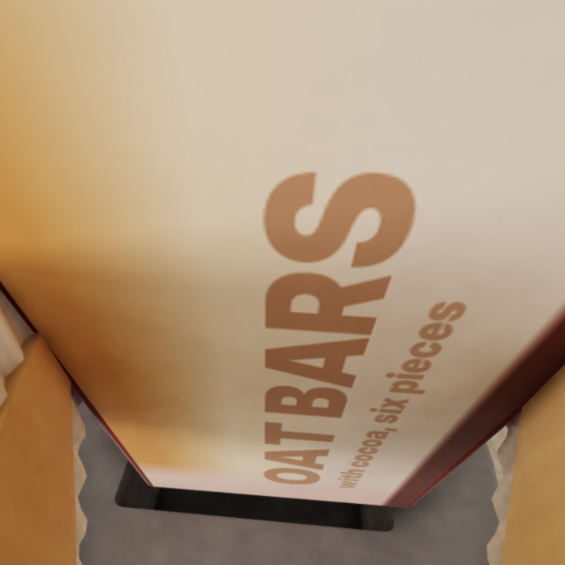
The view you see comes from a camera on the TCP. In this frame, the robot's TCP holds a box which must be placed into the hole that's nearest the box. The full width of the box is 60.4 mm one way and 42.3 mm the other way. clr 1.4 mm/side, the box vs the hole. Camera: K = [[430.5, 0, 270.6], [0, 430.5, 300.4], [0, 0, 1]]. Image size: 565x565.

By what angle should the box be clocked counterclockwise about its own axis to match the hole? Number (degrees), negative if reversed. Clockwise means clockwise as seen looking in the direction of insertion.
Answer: 0
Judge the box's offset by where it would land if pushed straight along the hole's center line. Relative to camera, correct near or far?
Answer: Near
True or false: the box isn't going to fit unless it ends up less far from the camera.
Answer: True
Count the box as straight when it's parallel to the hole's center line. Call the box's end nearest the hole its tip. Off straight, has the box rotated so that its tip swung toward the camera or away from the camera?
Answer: Away from the camera
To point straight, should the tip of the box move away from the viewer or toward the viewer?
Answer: toward
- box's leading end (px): [283, 410]
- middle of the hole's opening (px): [261, 429]
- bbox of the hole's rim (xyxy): [111, 355, 395, 532]
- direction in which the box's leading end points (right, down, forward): [-0.01, 0.61, 0.79]
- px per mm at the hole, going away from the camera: 3.4
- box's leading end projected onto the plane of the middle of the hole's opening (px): [282, 423]
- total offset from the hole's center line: 6 mm
